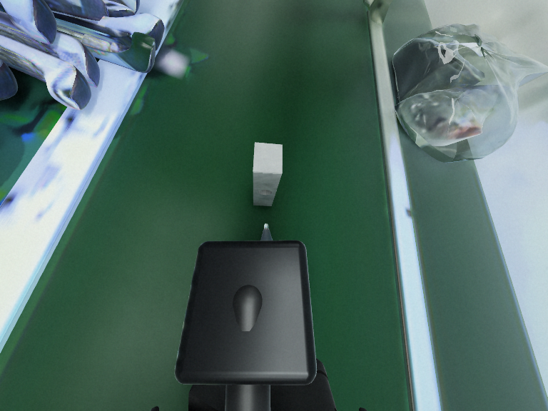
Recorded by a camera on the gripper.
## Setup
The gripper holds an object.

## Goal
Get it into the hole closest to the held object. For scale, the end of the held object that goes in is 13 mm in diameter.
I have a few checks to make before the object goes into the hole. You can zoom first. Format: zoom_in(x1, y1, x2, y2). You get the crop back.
zoom_in(200, 150, 300, 250)
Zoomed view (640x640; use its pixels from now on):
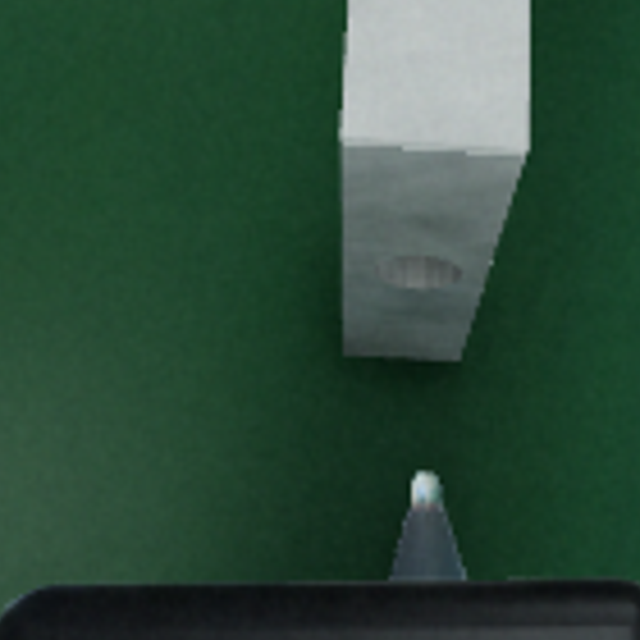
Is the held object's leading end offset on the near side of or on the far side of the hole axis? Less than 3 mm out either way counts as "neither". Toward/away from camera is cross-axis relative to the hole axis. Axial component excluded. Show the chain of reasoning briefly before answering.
Leading end at (425, 473), hole at (418, 272)
Gap along the axis ≈ 33.2 mm
Pushed straight in, it lands at (432, 272)
Its miss has a component of 1.1 px to the near side
Scale that way ≈ 2.29 px/mm
Offset = 1.1 / 2.29 = 0.5 mm
Answer: neither
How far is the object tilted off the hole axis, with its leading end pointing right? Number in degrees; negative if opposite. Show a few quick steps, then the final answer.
Leading end at (425, 473)
10 mm back along its center line: (426, 539)
If it were straight, that would be at (423, 539)
The difference has a component of 3.2 px right
At about 6.61 px/mm, that's 3.2 / 6.61 = 0.5 mm
Its rear end leans asin(0.5 / 10) = 3° that way, so its leading end points left
Answer: -3
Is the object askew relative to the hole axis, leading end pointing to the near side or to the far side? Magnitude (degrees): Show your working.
If it were straight, the object would be seen about 78° from end-on
It's seen about 87° from end-on
Its rear end leans 87 - 78 = 9° to the far side, so its leading end points to the near side
Answer: 9° to the near side
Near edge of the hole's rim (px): (418, 255)
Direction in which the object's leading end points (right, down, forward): [-0.02, -0.99, 0.15]
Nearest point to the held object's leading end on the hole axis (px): (410, 473)
